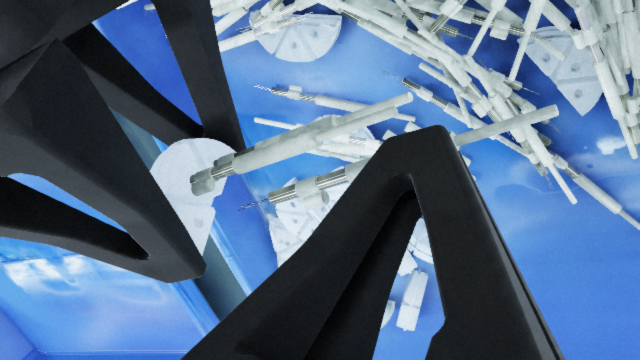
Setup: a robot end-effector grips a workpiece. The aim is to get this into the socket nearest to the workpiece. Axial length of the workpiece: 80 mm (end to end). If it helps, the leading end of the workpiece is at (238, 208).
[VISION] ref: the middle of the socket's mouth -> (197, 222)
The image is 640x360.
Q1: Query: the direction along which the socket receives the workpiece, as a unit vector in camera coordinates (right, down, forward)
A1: [-0.81, 0.24, 0.53]

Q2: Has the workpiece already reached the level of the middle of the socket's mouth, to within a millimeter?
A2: No

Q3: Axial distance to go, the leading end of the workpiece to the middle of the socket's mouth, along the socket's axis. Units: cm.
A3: 1.6 cm

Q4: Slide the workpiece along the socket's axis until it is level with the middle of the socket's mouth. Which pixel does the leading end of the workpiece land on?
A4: (193, 222)

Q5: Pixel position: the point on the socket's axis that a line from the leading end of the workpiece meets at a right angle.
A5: (242, 209)

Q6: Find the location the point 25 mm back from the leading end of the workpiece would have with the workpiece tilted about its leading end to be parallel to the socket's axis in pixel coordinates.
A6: (317, 185)

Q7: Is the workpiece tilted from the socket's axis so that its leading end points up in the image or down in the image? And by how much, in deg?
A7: 1 degree down

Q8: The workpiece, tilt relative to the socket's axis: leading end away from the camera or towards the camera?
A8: Towards

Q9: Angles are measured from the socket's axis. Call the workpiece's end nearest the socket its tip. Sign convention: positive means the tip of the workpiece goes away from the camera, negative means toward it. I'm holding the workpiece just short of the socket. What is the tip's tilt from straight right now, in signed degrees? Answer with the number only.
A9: -4

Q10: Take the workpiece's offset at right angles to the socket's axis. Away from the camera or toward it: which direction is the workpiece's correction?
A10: Away from the camera.
